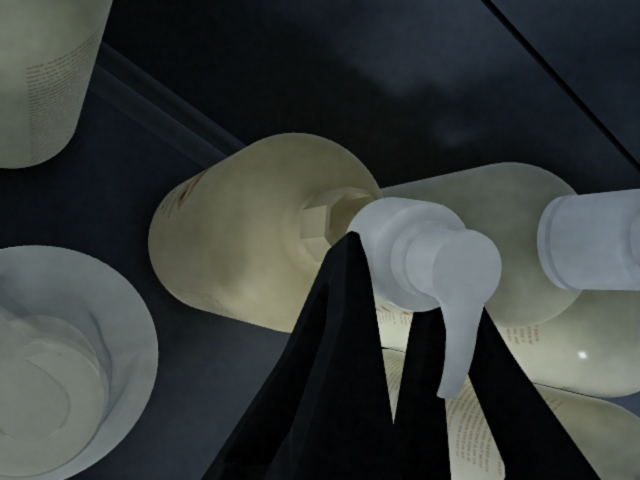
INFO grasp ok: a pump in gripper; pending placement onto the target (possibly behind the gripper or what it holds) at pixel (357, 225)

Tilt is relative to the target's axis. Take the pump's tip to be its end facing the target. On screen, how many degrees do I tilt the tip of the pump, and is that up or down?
8.4°, down
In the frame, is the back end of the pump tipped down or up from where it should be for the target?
down
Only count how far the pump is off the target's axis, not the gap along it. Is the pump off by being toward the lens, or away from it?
Away from the lens, 6.4 mm.
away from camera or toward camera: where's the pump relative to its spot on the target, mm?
away from camera, 6.4 mm
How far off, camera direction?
6.4 mm too far from the camera.
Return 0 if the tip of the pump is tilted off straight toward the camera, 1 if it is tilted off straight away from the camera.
1
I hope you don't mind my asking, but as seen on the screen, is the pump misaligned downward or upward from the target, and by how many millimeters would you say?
Downward, 7.3 mm
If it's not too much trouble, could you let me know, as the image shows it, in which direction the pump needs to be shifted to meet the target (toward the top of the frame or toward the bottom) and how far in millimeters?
Toward the top of the frame, 7.3 mm
